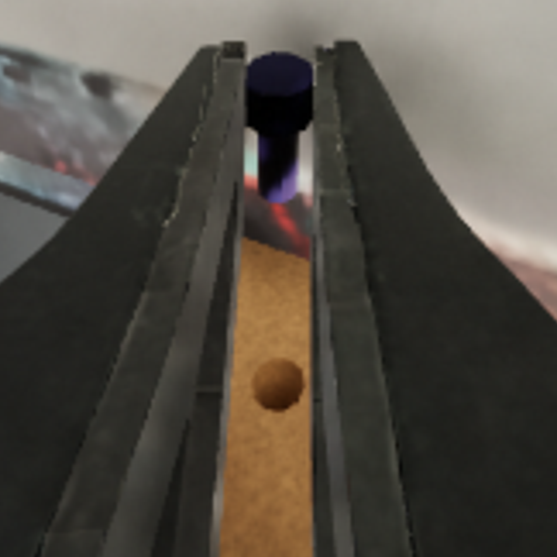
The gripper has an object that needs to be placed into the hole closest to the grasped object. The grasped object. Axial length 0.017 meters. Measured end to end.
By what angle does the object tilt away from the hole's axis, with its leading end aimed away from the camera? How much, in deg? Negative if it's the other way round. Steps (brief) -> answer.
If it were straight, the object would be seen about 45° from end-on
It's seen about 47° from end-on
Its rear end leans 47 - 45 = 2° further from the camera, so its leading end points nearer to the camera
=> -2

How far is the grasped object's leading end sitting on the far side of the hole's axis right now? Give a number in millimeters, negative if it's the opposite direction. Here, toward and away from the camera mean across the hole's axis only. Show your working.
Leading end at [278, 191], hole at [278, 384]
Gap along the axis ≈ 28.4 mm
Pushed straight in, it lands at [278, 356]
Its miss has a component of 27.7 px further from the camera
Scale that way ≈ 7.49 px/mm
Offset = 27.7 / 7.49 = 3.7 mm
=> 3.7
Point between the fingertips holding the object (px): [280, 86]
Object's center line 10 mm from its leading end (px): [278, 122]
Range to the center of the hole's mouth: 12.9 cm
